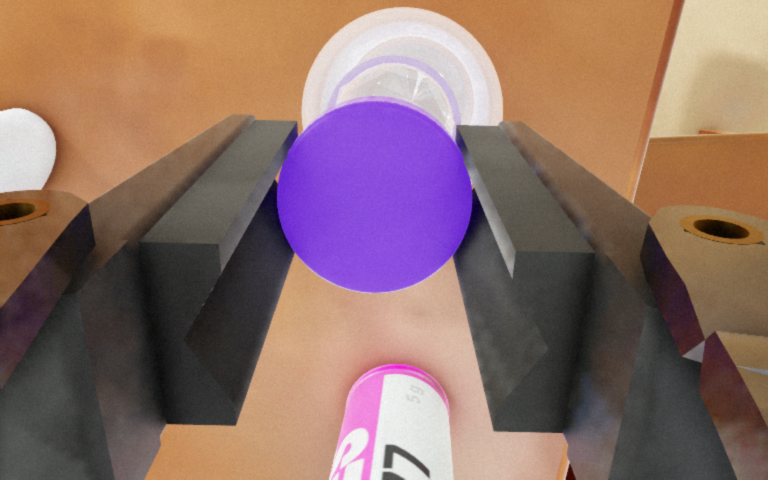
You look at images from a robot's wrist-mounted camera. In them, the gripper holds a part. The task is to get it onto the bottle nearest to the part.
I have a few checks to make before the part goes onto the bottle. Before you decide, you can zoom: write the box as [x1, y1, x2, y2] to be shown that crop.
[200, 0, 580, 380]
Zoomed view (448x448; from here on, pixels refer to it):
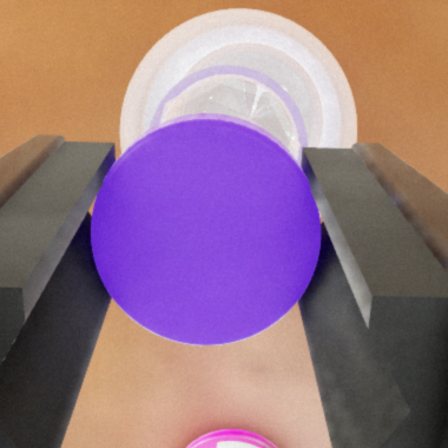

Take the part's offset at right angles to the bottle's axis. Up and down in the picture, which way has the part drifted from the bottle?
Down

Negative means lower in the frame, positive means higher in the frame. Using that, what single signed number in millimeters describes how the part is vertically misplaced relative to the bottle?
-8.9 mm

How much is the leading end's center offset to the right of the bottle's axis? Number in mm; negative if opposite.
-1.3

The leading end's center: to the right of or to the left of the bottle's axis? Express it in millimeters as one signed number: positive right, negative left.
-1.3

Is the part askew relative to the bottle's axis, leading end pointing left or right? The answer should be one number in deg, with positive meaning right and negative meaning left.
-4

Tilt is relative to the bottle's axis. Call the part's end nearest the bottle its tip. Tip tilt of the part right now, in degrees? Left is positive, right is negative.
+4°

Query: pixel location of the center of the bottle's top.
(224, 152)

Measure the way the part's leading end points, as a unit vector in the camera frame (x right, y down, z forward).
[0.00, -0.26, 0.97]

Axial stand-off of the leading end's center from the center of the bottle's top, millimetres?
Hard to tell from nearly end-on: roughly 19 to 33 mm. A side view would help.

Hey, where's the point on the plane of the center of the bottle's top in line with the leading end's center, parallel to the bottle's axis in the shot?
(217, 201)

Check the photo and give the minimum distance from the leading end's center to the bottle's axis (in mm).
9.0
